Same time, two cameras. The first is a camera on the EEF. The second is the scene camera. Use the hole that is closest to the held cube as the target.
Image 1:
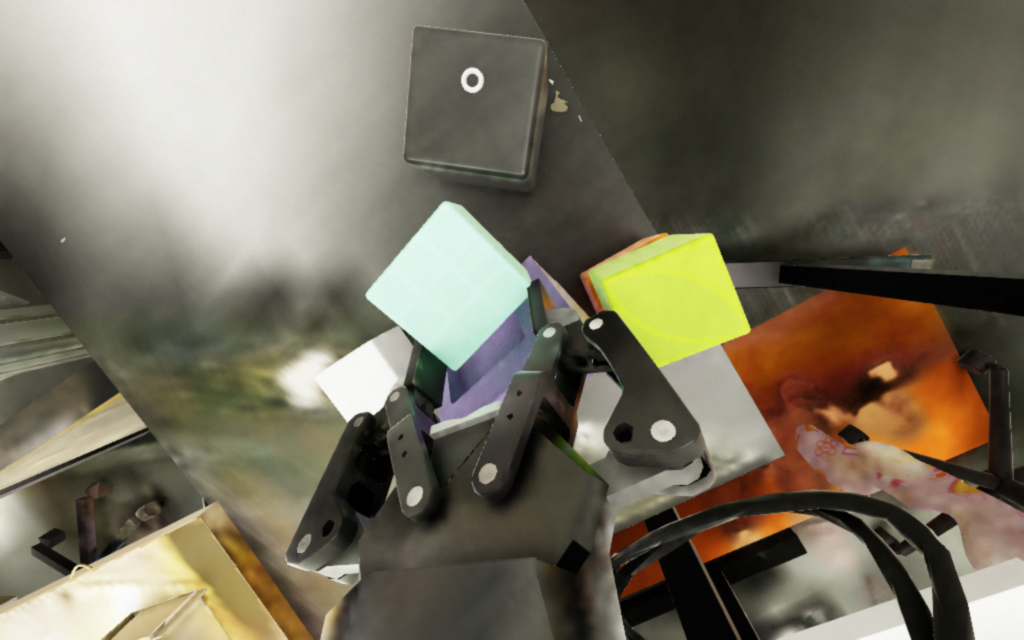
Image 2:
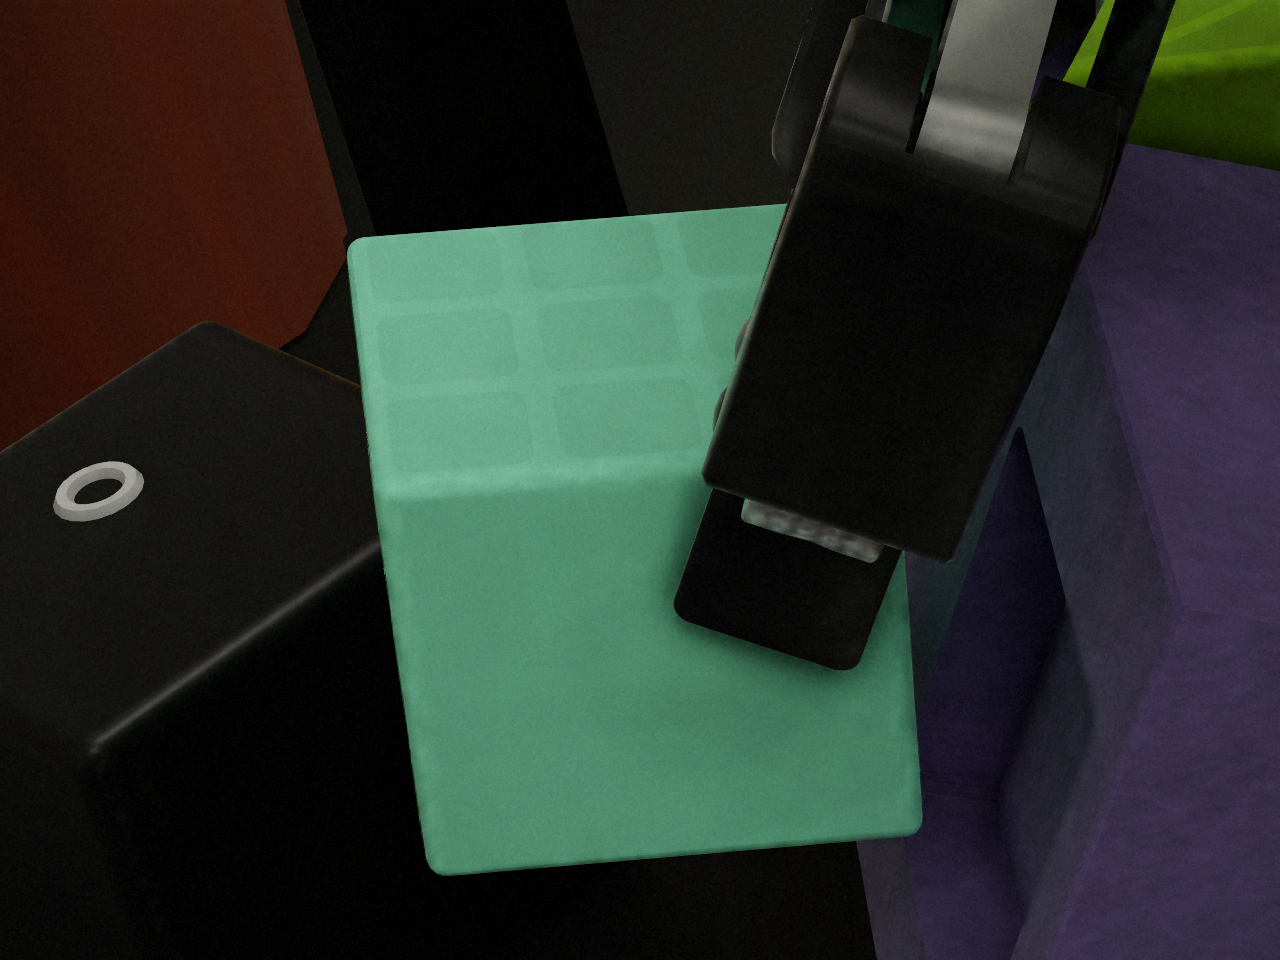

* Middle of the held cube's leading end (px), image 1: (495,317)
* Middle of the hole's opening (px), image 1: (480,345)
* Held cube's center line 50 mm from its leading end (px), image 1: (427,257)
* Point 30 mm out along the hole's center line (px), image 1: (444,319)
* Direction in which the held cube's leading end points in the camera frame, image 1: [0.73, 0.65, 0.20]
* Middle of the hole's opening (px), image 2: (988,756)
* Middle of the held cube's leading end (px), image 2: (874,511)
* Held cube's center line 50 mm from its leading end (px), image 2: (458,567)
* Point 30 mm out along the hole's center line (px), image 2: (740,718)
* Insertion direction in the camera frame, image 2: [0.97, 0.16, 0.19]
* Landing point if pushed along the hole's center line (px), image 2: (996,531)
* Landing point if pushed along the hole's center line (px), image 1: (513,332)

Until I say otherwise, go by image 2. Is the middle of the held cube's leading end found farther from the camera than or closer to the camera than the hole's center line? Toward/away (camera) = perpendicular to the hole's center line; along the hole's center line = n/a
Farther

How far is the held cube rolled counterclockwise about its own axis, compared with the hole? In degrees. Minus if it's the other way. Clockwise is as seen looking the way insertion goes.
2

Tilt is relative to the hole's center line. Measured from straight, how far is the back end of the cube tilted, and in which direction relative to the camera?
8°, away from the camera

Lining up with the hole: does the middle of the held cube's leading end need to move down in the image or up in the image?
Down

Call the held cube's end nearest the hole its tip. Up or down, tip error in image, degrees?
Up 17°

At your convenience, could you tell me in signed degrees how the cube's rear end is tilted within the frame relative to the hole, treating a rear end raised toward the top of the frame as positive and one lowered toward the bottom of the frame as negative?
-17°
